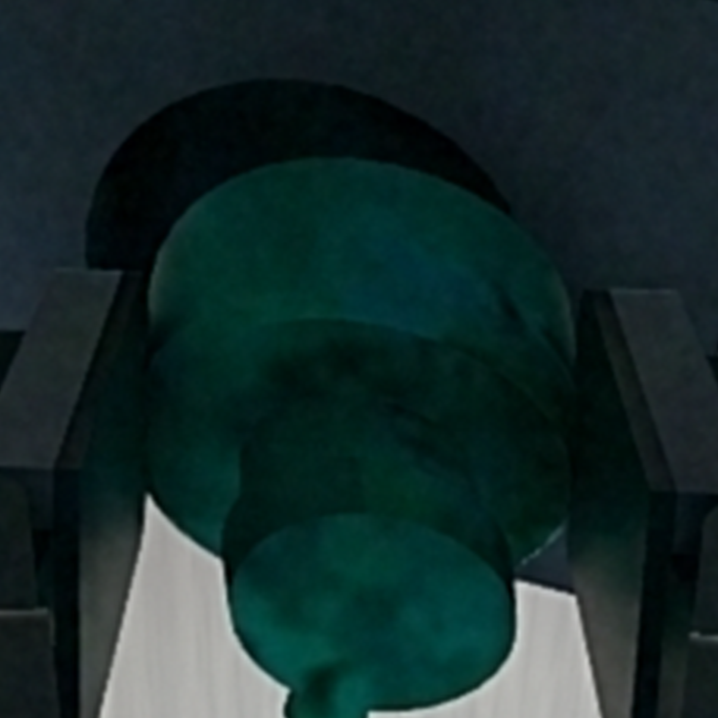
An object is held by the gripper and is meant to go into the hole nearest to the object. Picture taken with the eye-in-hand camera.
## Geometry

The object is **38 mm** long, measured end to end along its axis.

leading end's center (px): (362, 313)
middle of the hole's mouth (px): (308, 264)
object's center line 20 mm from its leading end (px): (366, 466)
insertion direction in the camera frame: [0.02, -0.31, 0.95]
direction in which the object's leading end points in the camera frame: [0.01, -0.52, 0.86]
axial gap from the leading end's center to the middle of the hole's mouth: 5.8 mm
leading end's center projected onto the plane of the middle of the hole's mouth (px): (361, 287)
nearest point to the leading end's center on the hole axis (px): (307, 289)

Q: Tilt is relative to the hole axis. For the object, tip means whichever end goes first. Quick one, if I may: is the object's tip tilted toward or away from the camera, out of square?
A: Toward

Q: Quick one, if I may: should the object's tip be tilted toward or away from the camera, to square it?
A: Away

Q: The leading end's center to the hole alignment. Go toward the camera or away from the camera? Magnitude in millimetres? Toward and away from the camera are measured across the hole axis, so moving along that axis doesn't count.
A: 2.0 mm toward

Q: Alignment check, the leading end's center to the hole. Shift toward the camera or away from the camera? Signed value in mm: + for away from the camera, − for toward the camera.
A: -2.0

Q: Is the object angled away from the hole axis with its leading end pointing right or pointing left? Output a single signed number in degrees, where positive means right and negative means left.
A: -1

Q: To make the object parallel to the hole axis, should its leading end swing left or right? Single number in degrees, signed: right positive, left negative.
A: 1

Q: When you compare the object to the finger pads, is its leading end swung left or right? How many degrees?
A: 2° left
